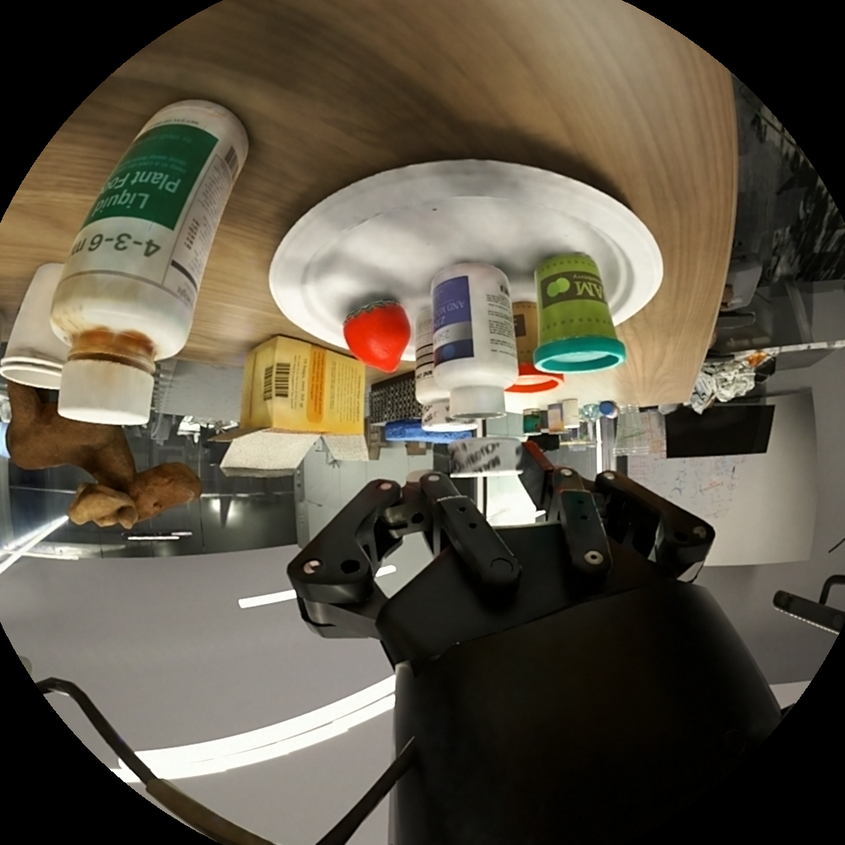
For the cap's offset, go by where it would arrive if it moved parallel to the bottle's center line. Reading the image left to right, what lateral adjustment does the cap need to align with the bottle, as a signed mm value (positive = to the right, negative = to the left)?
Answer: -3.1 mm

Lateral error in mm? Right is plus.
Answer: 3.1 mm

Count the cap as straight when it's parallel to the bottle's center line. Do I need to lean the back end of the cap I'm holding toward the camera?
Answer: No.
